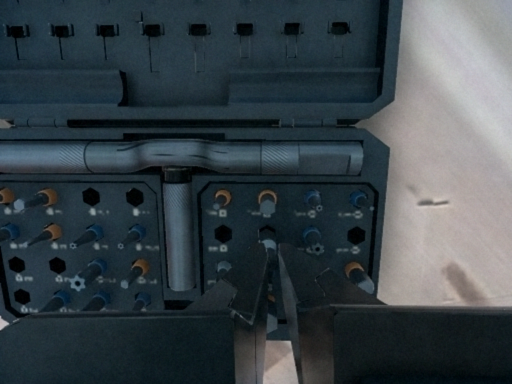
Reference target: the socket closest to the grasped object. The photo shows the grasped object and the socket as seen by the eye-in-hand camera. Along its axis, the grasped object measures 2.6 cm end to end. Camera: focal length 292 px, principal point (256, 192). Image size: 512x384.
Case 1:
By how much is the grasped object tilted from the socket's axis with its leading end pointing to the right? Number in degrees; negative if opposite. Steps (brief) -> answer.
Leading end at (266, 236)
20 mm back along its center line: (270, 261)
If it were straight, that would be at (266, 256)
The difference has a component of 4.0 px to the right
At about 2.96 px/mm, that's 4.0 / 2.96 = 1.4 mm
Its back end leans asin(1.4 / 20) = 4° that way, so its leading end points to the left
Answer: -4
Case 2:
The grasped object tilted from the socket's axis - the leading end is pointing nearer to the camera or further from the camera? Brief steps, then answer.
Leading end at (266, 236)
20 mm back along its center line: (270, 261)
If it were straight, that would be at (266, 256)
The difference has a component of 4.6 px further from the camera
At about 2.77 px/mm, that's 4.6 / 2.77 = 1.7 mm
Its back end leans asin(1.7 / 20) = 5° that way, so its leading end points nearer to the camera
Answer: Nearer
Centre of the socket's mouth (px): (267, 234)
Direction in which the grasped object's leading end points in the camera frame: [-0.03, -0.27, 0.96]
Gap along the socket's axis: 0.6 mm
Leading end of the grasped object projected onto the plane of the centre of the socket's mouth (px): (266, 235)
